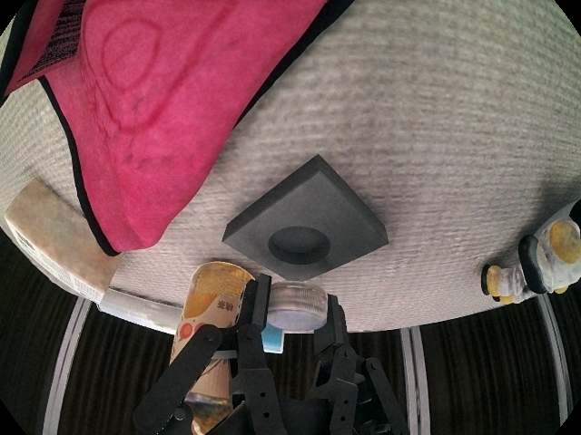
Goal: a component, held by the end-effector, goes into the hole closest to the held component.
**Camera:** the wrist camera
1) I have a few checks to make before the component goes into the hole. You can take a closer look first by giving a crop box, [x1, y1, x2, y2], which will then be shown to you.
[200, 160, 370, 330]
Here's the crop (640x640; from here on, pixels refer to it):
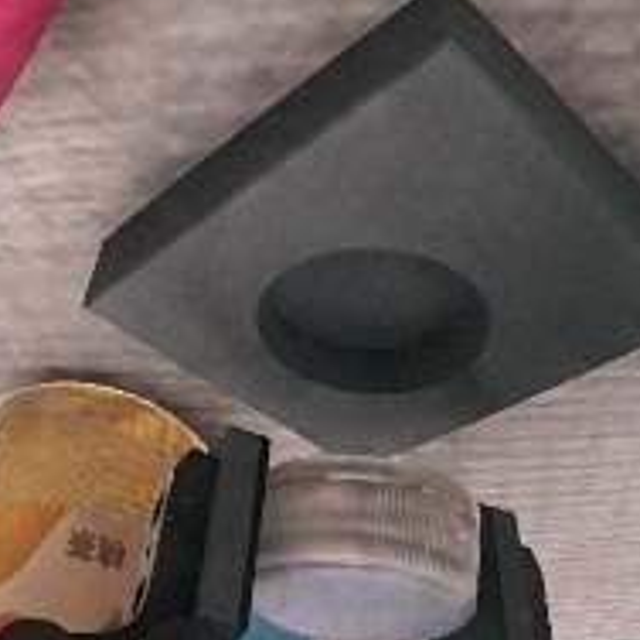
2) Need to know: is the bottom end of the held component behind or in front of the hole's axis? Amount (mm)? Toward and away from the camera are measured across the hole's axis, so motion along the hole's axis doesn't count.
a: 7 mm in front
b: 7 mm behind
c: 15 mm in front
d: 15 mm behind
d
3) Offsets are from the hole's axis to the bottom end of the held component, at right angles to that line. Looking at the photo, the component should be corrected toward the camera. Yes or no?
Yes
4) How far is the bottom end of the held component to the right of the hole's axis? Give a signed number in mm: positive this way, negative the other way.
0
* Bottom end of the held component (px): [360, 512]
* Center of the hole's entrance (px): [373, 329]
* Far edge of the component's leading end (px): [357, 558]
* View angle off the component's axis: 64°
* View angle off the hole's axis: 52°
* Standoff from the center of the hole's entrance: 28 mm
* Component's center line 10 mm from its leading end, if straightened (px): [356, 566]
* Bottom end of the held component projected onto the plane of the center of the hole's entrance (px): [368, 377]
